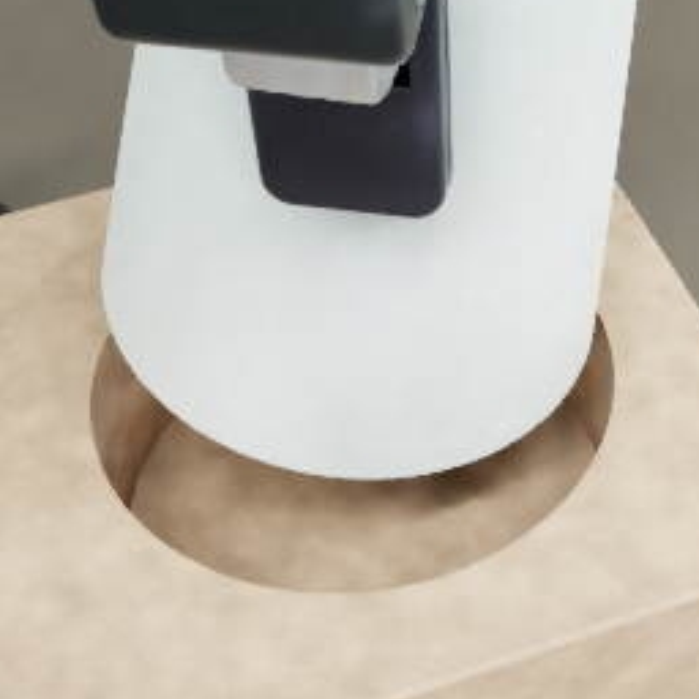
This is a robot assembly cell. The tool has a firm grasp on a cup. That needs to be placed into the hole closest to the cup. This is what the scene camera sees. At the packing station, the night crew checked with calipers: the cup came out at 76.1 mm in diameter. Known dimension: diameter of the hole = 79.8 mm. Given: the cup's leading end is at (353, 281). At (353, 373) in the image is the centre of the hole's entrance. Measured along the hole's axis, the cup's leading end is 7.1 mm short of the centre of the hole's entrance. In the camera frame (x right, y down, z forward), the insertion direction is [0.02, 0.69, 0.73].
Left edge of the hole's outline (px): (90, 404)
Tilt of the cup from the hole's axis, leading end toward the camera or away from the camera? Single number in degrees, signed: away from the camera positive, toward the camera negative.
3
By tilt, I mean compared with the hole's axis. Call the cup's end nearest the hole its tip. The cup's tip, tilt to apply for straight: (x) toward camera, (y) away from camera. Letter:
x
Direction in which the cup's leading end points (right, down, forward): [-0.15, 0.66, 0.73]
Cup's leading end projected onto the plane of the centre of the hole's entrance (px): (356, 312)
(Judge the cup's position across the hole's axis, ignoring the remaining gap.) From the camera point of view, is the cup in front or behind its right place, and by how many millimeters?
Behind, 13 mm
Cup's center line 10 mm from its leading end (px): (359, 236)
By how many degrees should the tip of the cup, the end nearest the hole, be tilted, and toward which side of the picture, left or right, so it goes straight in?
10° to the right
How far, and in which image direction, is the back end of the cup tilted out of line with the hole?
10° to the right
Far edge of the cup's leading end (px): (335, 116)
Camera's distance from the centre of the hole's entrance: 25.7 cm
